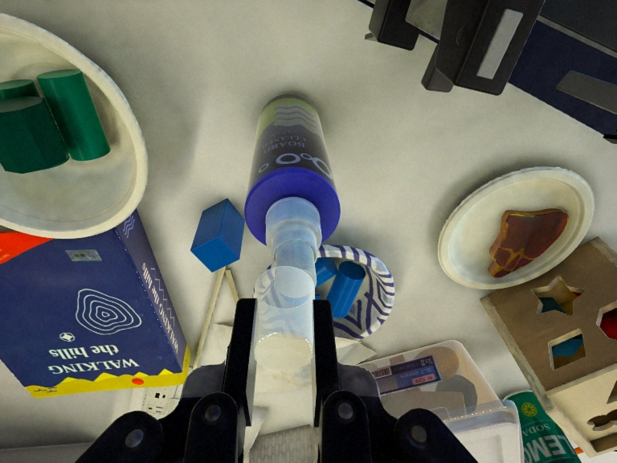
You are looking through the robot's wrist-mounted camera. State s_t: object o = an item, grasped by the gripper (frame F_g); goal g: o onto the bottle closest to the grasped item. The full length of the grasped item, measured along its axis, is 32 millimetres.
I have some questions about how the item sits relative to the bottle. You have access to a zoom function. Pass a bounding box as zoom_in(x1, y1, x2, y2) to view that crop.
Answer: zoom_in(230, 260, 360, 390)
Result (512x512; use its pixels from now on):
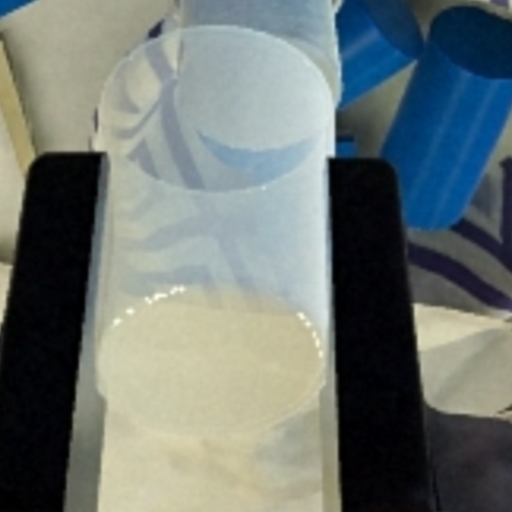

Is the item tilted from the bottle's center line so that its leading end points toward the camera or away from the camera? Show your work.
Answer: Leading end at (217, 113)
30 mm back along its center line: (210, 352)
If it were straight, that would be at (217, 358)
The difference has a component of 6.0 px toward the camera
At about 7.01 px/mm, that's 6.0 / 7.01 = 0.9 mm
Its rear end leans asin(0.9 / 30) = 2° that way, so its leading end points away from the camera
=> away

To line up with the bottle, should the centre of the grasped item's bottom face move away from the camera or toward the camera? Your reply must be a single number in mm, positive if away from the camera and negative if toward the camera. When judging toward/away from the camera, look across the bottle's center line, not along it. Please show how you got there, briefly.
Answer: Leading end at (217, 113), bottle at (260, 95)
Gap along the axis ≈ 1.1 mm
Pushed straight on, it lands at (217, 106)
Its miss has a component of 9.4 px away from the camera
Scale that way ≈ 6.84 px/mm
Offset = 9.4 / 6.84 = 1.4 mm
=> -1.4

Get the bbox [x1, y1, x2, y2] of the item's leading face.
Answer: [99, 24, 332, 195]

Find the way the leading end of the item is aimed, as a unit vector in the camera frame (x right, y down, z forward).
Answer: [-0.04, -0.57, 0.82]

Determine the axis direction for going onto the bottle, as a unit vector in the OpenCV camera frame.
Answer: [-0.05, -0.59, 0.81]
